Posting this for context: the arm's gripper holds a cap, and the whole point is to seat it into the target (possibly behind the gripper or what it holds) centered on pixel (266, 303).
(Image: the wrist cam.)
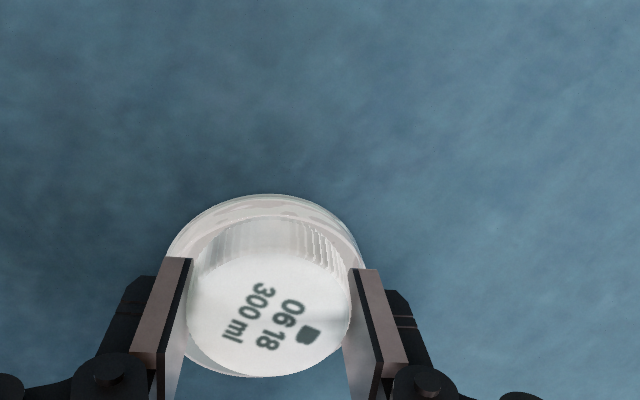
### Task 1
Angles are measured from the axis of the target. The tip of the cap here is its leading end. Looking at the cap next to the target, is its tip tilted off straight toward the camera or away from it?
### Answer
Its tip is tilted off away from the camera.
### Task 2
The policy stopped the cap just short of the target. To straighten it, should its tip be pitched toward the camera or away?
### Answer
Its tip should be pitched toward the camera.
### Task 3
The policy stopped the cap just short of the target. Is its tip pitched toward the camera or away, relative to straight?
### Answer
Its tip is pitched away from the camera.
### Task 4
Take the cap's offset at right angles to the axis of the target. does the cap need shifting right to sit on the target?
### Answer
no
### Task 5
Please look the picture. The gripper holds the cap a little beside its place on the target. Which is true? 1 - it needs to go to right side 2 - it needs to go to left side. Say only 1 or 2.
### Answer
2
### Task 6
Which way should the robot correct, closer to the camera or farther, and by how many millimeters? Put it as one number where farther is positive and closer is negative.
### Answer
+11 mm
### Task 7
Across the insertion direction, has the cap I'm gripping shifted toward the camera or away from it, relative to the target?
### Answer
It has shifted toward the camera.
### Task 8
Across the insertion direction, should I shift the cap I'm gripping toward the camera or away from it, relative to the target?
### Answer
I should shift it away from the camera.
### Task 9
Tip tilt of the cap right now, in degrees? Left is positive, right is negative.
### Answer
-4.9°
